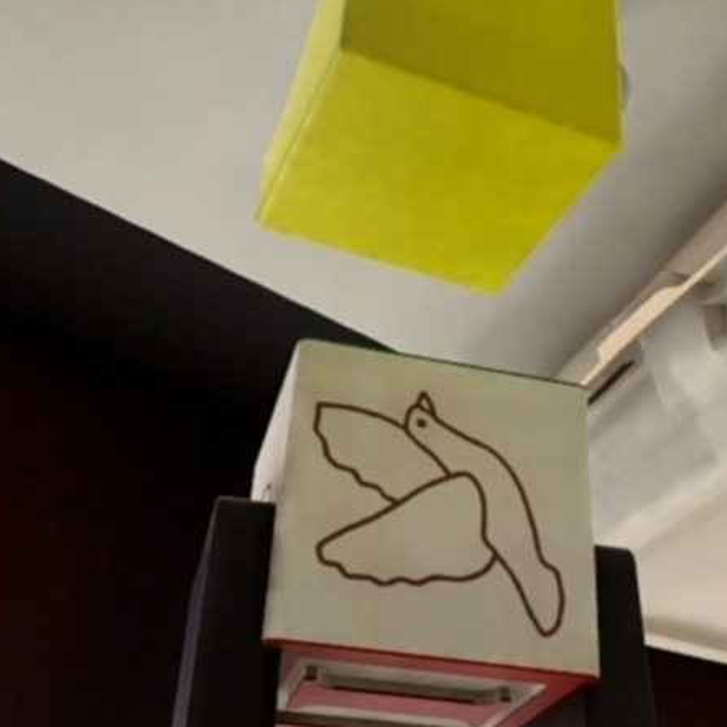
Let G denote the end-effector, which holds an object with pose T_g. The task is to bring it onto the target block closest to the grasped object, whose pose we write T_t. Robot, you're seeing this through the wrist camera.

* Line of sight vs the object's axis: 62 deg
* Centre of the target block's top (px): (428, 189)
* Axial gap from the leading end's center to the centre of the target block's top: 17.3 mm
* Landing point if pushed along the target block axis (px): (419, 297)
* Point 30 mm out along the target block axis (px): (411, 453)
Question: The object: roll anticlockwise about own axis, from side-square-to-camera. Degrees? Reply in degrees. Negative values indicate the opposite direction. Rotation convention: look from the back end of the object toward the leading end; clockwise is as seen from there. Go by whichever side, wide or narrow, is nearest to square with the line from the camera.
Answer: -13
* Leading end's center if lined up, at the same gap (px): (419, 332)
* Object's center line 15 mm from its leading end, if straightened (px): (402, 559)
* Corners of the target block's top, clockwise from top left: (338, 46), (627, 145), (496, 298), (250, 229)
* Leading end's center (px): (411, 428)
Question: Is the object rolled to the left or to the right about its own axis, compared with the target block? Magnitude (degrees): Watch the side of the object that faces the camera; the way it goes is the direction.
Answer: Left, 7 deg
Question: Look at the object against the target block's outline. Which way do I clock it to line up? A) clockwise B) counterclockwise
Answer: A
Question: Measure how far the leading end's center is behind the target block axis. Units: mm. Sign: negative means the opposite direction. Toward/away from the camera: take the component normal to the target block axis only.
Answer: 19.8
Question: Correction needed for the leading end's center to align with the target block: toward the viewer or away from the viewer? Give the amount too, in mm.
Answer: Toward, 19.8 mm
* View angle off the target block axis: 51 deg
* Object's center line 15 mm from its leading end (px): (404, 558)
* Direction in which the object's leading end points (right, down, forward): [0.02, -0.84, 0.54]
